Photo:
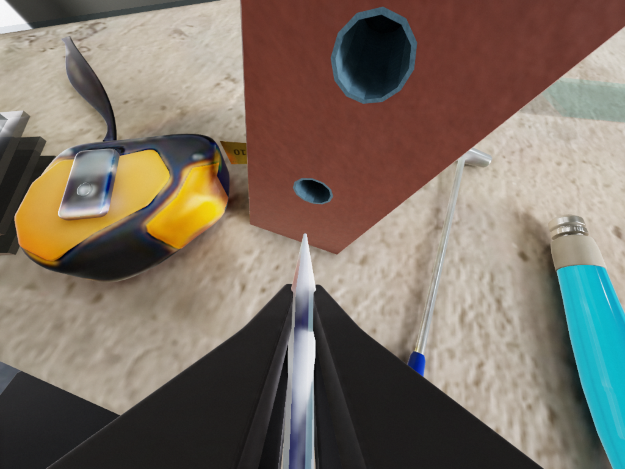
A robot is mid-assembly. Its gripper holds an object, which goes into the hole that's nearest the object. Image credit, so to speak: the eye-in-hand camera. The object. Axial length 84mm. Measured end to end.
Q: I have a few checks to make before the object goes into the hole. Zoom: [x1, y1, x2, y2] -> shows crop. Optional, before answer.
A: [200, 180, 400, 380]
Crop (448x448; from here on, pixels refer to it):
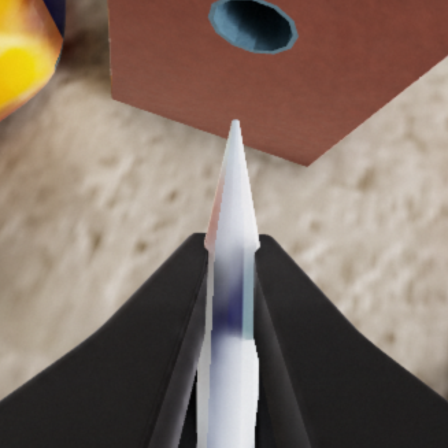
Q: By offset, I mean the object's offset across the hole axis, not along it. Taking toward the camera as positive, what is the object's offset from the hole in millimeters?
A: -1.4 mm
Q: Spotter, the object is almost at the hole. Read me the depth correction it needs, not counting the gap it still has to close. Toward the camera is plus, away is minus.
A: +1.4 mm
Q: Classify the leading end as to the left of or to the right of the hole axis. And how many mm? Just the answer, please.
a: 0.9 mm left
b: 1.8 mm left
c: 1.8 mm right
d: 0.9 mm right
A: c
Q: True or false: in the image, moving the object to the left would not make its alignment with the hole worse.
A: True
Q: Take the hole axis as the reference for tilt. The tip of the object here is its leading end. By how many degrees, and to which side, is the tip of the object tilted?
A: 15° to the left
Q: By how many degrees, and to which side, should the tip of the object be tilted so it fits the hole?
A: 15° to the right
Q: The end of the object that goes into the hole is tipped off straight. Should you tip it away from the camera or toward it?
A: away
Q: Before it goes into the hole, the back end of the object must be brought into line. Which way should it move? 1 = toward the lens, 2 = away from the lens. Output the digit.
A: 1
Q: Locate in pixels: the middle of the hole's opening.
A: (252, 26)
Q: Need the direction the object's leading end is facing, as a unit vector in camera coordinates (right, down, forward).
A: [0.02, -0.95, 0.31]
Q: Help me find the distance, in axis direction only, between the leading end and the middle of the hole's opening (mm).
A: 15.4
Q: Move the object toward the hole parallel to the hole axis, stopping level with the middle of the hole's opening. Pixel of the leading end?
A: (262, 35)
